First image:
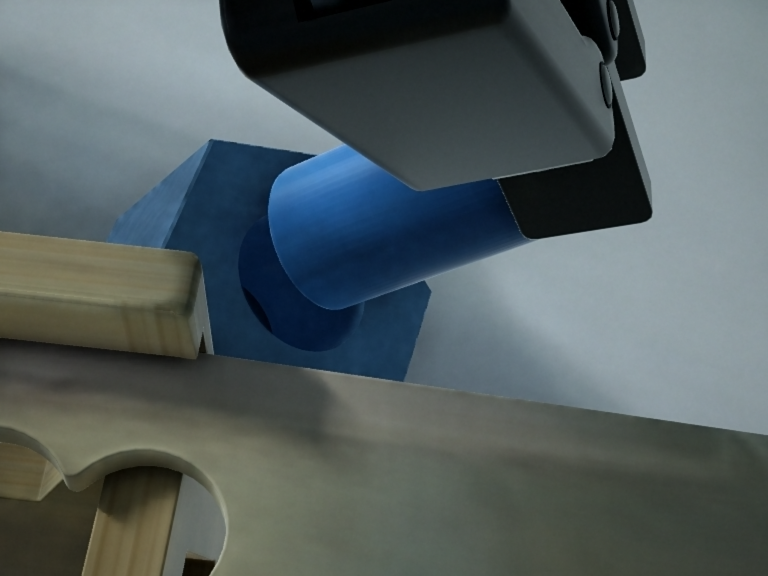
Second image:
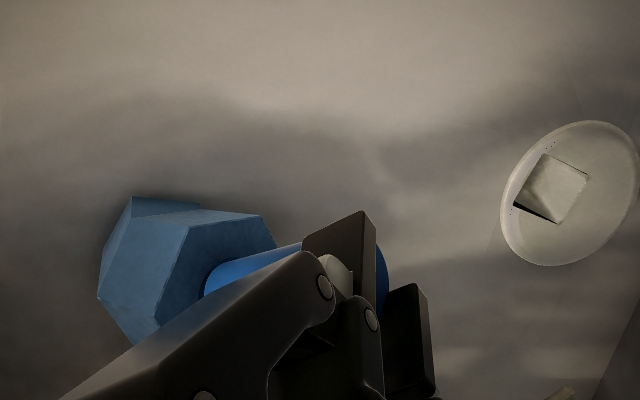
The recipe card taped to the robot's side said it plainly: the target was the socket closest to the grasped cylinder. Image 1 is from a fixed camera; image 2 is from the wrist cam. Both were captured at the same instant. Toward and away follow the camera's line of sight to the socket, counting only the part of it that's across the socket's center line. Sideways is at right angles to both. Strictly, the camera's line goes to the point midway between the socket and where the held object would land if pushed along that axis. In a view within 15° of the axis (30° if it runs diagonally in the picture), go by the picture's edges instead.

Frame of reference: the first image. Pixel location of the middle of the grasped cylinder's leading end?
[312, 239]
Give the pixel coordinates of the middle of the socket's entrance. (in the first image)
[303, 280]
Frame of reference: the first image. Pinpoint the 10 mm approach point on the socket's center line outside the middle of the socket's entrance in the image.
[332, 261]
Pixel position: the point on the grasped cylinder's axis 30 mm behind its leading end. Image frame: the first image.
[445, 188]
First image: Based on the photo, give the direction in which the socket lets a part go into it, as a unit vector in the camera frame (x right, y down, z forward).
[-0.59, 0.34, 0.73]
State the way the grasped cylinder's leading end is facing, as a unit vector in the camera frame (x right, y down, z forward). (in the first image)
[-0.82, 0.29, 0.50]
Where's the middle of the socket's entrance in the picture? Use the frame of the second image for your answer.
[231, 295]
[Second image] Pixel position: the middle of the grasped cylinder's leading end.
[232, 301]
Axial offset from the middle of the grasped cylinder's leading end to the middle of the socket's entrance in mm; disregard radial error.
8.3 mm
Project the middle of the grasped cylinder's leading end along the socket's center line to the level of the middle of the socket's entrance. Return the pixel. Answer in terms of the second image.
[218, 298]
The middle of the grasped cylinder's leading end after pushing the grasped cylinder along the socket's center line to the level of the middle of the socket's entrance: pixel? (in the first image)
[289, 255]
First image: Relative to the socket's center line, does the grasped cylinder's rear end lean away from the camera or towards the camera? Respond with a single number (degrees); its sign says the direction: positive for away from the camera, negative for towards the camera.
+16
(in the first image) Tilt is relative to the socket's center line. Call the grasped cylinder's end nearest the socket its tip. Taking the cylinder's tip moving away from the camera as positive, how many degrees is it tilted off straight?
-16°
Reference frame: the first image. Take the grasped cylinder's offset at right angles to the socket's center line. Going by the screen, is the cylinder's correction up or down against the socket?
The correction is down on the screen.
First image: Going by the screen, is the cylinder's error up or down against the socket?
The error is up on the screen.
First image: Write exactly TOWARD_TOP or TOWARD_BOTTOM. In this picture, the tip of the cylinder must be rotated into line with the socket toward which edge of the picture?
TOWARD_BOTTOM
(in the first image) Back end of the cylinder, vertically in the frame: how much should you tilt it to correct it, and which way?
10°, up
